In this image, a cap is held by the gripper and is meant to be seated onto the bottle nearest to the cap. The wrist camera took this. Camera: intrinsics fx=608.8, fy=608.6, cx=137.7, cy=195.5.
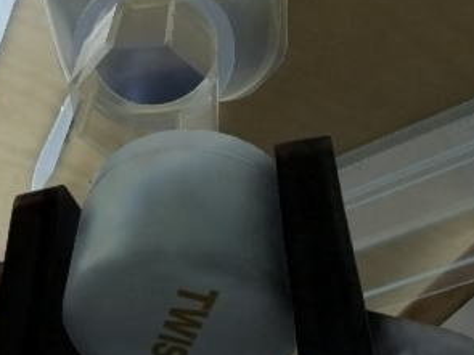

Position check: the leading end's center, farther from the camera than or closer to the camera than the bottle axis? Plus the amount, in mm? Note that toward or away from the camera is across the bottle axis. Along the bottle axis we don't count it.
Farther, 6.6 mm

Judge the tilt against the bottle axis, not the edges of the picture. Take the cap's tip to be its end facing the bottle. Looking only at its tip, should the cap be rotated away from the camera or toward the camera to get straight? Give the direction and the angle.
Away from the camera, 3°
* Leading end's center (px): [189, 217]
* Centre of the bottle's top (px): [144, 109]
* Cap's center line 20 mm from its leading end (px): [177, 325]
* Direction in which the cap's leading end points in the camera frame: [0.13, -0.64, 0.75]
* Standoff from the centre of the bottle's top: 19.8 mm
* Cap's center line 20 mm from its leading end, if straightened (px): [186, 320]
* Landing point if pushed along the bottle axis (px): [190, 146]
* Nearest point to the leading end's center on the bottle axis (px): [134, 177]
